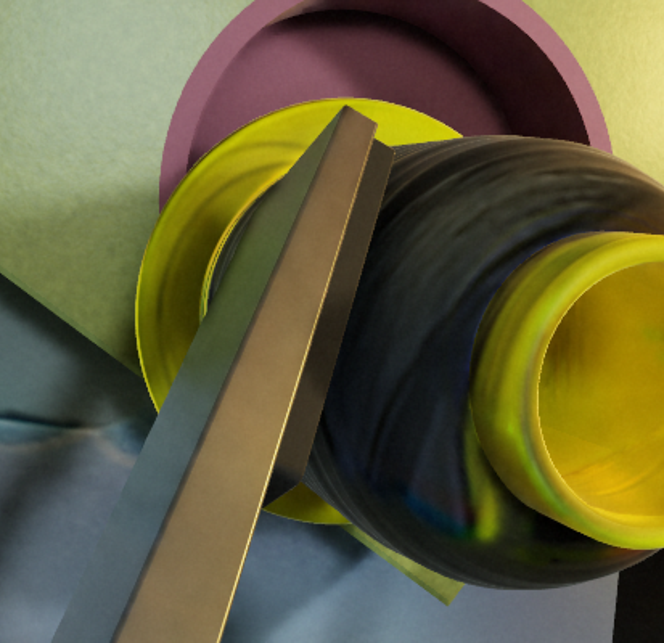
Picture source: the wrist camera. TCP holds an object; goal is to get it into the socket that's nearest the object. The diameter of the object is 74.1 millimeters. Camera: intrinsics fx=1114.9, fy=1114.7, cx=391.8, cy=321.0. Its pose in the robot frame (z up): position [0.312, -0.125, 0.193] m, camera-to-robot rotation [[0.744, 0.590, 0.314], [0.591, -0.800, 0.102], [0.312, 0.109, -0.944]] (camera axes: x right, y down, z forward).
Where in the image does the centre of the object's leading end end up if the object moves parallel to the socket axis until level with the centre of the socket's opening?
[350, 313]
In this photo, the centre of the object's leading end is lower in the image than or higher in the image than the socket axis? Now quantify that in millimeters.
21 mm lower
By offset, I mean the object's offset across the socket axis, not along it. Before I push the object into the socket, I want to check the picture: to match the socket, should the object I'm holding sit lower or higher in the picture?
higher
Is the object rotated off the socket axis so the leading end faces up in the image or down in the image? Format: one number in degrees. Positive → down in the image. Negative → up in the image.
1.7
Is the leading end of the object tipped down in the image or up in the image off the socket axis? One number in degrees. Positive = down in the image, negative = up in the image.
1.7
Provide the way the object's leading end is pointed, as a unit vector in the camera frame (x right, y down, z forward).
[-0.32, -0.08, 0.95]
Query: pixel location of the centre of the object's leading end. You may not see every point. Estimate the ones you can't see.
[352, 313]
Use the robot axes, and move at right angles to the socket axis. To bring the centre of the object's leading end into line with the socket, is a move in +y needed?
yes
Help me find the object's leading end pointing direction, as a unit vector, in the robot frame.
[0.01, -0.03, -1.00]
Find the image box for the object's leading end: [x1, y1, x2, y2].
[135, 98, 544, 522]
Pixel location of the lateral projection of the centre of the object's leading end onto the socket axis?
[405, 203]
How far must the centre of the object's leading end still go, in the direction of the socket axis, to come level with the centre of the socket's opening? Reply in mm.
1 mm
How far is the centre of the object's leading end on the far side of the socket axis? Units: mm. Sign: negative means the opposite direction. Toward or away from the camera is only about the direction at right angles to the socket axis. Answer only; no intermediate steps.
-6
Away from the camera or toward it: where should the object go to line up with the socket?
Away from it
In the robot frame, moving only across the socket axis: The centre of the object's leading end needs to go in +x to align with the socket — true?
no
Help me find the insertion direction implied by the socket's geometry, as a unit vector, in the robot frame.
[0.00, 0.00, -1.00]
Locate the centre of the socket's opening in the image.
[402, 203]
